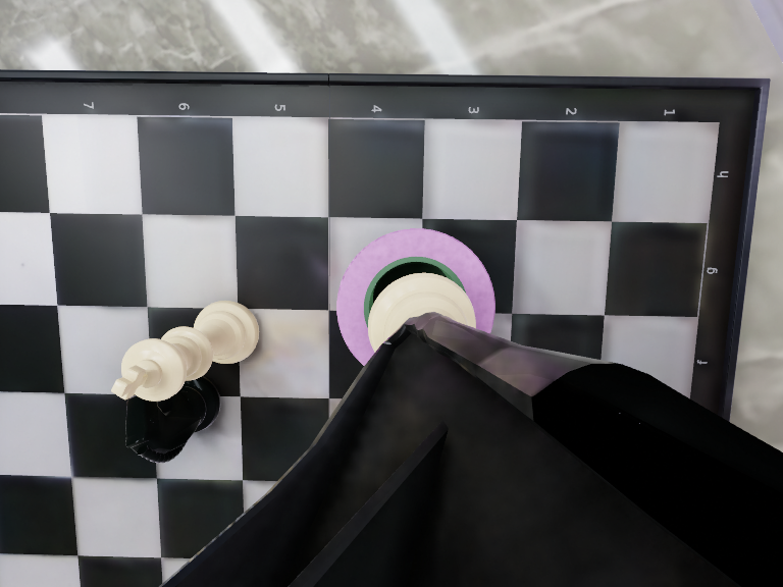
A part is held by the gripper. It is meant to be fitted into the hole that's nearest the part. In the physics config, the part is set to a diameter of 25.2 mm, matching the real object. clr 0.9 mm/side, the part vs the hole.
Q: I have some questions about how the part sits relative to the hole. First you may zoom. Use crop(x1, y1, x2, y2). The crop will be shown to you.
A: crop(350, 250, 530, 430)
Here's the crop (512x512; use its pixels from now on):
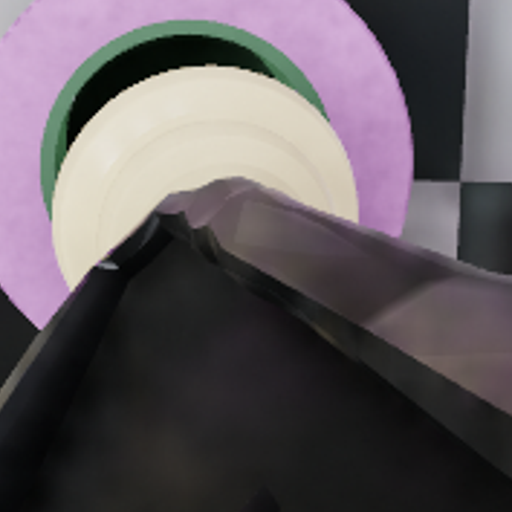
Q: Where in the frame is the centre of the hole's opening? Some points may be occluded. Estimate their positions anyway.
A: (187, 167)
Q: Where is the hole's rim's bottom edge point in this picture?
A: (186, 298)
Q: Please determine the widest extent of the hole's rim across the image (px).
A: 267 px
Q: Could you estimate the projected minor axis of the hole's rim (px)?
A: 262 px
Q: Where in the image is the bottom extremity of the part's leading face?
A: (198, 349)
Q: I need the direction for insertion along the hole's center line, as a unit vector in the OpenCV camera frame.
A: [0.01, -0.12, 0.99]
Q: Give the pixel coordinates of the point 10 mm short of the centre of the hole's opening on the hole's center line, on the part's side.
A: (192, 184)
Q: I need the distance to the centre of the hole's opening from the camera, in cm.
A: 12.0 cm
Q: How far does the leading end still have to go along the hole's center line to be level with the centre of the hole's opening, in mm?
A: Unclear when looking along the axis: probably 13 to 26 mm. A side view would settle it.
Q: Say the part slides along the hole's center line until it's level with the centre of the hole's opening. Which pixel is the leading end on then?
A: (190, 170)
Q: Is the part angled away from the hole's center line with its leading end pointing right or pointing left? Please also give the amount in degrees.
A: Left, 6°
